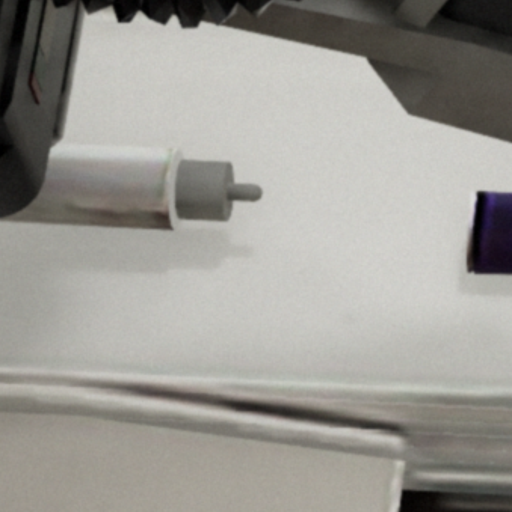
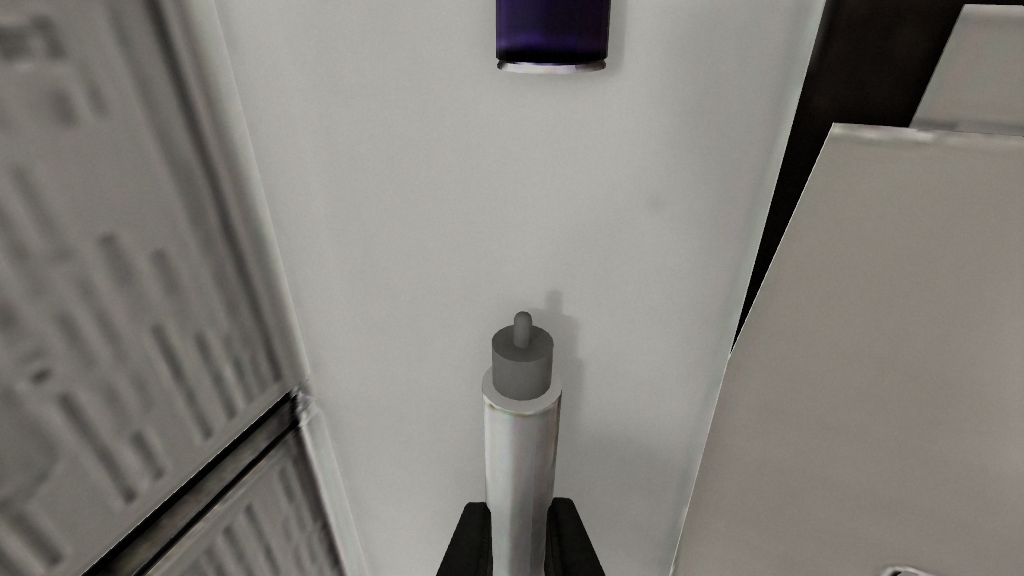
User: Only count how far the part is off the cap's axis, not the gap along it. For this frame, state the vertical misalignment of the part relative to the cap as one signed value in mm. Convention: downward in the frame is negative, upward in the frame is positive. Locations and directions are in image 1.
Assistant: +4.6 mm

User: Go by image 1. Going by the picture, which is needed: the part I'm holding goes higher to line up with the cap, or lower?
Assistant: lower

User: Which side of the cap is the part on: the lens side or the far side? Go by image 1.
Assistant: the lens side

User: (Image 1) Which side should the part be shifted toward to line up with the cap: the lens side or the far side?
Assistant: the far side

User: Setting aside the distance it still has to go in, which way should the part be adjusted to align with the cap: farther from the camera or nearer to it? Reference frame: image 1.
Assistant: Farther
